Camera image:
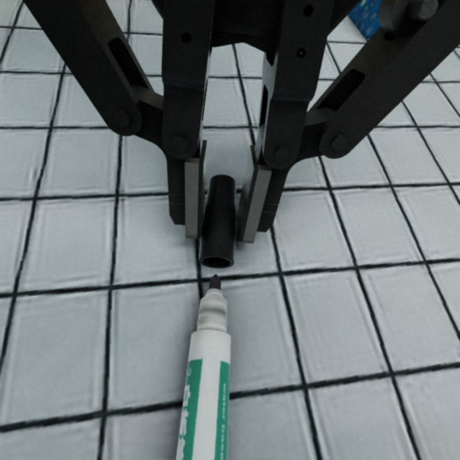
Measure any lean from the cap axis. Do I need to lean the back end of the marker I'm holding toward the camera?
No.
